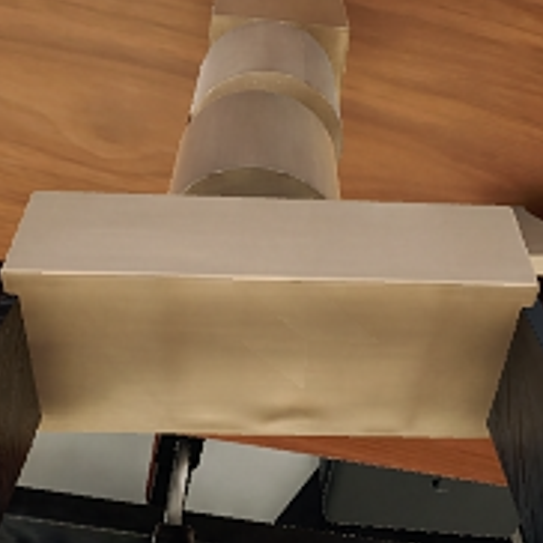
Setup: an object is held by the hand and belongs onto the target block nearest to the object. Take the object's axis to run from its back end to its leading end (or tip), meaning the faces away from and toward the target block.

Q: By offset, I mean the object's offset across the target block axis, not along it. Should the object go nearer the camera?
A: No

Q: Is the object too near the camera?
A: Yes

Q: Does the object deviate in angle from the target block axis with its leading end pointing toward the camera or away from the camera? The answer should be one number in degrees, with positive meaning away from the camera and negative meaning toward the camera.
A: -8.5

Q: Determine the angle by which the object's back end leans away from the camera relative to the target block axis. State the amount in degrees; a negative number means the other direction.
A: 8.5

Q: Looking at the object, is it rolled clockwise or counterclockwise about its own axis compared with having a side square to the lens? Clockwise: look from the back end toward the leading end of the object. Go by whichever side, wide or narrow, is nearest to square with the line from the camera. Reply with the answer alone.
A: clockwise

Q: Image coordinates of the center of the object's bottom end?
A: (272, 278)

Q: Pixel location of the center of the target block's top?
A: (253, 250)

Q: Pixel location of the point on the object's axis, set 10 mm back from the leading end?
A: (272, 334)

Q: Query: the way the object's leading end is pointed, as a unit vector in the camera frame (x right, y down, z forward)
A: [-0.03, -0.60, 0.80]

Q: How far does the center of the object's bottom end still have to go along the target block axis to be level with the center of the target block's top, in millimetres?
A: 13 mm

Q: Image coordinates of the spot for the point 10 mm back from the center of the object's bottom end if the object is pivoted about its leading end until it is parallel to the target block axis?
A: (272, 325)
